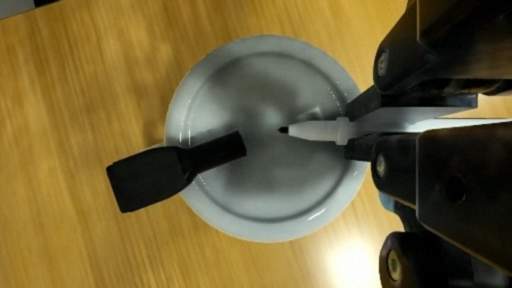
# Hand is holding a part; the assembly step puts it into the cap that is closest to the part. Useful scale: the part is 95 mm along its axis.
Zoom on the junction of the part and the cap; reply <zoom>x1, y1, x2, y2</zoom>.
<zoom>190, 30, 360, 200</zoom>
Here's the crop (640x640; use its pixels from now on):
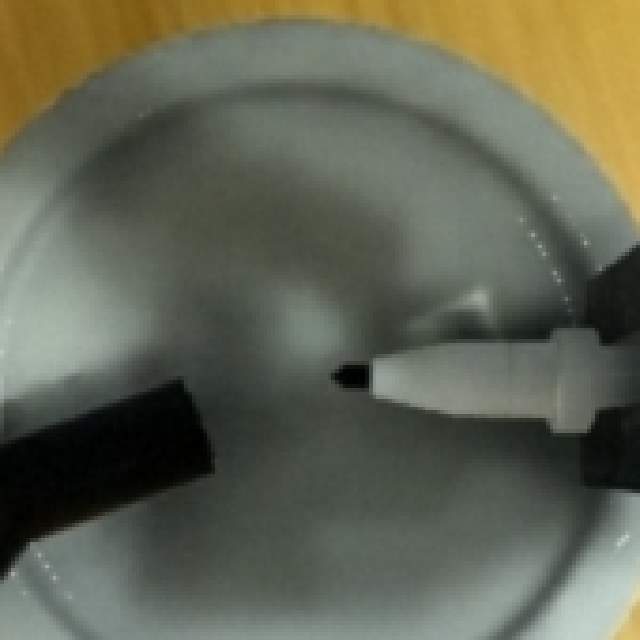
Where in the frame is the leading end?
(329, 376)
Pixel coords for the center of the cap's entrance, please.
(200, 423)
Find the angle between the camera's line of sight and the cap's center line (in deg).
87.7
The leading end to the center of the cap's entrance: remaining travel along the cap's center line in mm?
13.1 mm
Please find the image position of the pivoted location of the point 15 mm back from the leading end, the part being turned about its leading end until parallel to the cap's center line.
(474, 321)
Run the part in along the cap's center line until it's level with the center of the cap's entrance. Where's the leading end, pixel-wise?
(202, 423)
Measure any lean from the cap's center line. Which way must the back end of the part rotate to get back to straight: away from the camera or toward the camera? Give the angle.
Away from the camera, 7.7°
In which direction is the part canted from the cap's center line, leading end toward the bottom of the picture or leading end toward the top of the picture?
up
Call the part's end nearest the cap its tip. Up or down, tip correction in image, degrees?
Down 21.5°
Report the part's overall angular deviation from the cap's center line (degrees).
22.8
